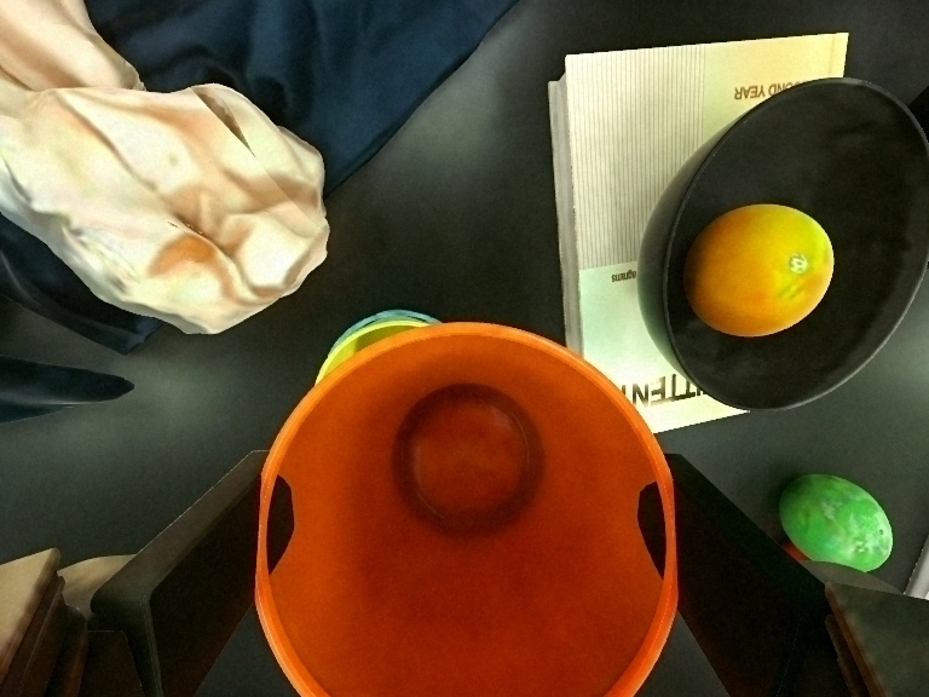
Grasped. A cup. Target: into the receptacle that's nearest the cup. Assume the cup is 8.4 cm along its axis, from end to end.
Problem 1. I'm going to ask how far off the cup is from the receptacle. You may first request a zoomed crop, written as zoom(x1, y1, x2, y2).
zoom(130, 147, 680, 697)
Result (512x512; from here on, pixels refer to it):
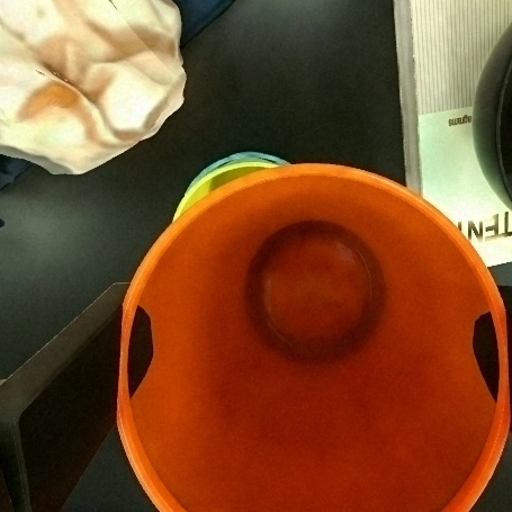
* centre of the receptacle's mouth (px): (253, 240)
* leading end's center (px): (314, 288)
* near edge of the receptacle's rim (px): (234, 168)
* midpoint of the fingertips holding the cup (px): (312, 303)
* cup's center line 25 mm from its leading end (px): (314, 300)
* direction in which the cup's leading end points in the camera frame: [0.01, 0.11, 0.99]
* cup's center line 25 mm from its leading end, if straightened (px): (327, 324)
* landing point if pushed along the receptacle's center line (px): (301, 255)
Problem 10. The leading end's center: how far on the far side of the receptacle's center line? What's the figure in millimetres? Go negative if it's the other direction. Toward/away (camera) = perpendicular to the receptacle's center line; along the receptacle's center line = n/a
+14.6
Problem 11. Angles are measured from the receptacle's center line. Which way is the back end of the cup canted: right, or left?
It's canted left.
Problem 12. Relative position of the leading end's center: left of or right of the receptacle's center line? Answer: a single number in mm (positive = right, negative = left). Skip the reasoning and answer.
+21.1
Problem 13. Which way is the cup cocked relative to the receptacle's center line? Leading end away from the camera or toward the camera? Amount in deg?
22 degrees away
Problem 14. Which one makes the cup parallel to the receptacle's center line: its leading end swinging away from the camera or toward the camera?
toward
